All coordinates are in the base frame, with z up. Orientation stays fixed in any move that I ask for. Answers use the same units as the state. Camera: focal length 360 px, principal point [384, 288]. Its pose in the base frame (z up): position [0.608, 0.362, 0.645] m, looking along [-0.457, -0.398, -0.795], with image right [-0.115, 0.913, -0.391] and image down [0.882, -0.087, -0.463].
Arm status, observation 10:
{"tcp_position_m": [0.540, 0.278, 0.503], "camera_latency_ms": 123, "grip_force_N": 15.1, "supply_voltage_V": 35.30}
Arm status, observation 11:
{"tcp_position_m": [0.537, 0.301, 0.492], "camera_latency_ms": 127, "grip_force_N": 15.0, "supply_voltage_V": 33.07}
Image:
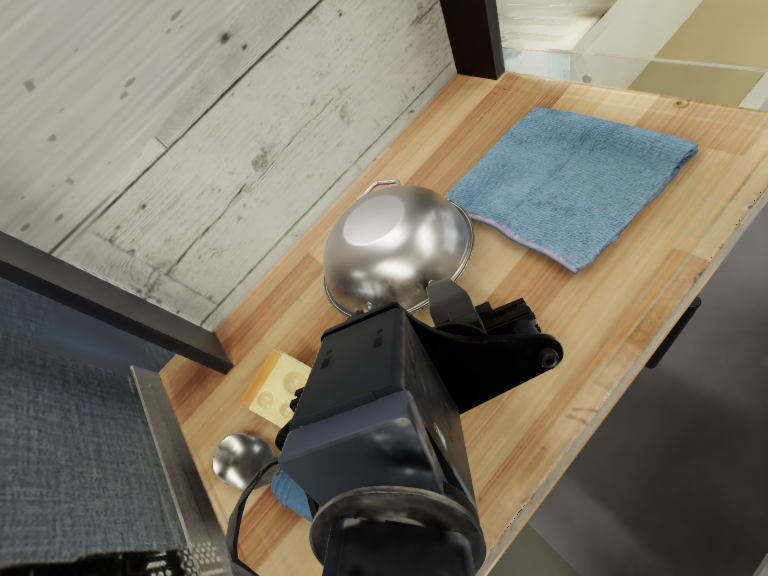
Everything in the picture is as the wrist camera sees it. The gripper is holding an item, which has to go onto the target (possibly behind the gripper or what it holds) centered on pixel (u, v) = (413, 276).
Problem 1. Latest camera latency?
127 ms
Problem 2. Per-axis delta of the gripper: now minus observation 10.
[-0.003, 0.023, -0.011]
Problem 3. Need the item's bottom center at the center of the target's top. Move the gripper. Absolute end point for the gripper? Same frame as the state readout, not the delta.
[0.535, 0.299, 0.458]
